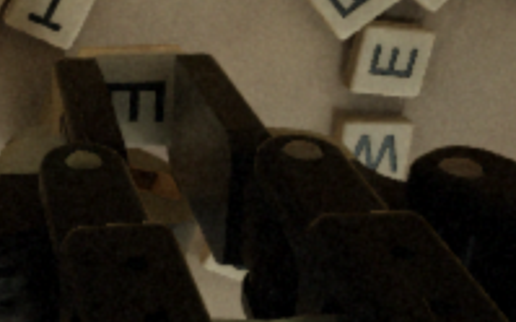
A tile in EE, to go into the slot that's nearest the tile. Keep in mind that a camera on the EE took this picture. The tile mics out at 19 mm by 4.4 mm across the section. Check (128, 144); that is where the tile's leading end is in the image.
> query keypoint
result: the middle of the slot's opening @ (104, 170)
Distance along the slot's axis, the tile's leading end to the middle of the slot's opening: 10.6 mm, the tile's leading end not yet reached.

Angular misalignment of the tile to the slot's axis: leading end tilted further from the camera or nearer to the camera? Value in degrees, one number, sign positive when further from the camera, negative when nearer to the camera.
7
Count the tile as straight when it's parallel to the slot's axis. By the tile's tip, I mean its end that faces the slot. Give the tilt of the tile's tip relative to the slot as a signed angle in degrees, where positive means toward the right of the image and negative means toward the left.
+15°
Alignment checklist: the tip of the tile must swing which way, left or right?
left
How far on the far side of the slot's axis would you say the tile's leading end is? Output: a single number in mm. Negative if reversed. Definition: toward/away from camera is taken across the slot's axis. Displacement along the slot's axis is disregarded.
-10.2
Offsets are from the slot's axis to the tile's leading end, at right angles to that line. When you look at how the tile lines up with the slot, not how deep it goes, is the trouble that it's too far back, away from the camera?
No
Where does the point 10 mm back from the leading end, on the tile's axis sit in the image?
(129, 95)
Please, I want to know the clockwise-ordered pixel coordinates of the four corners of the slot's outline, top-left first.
(44, 146), (158, 173), (168, 195), (48, 167)
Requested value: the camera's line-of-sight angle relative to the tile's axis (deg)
64
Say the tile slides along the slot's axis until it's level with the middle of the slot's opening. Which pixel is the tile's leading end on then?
(111, 194)
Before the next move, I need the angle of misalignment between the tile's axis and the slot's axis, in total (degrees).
16
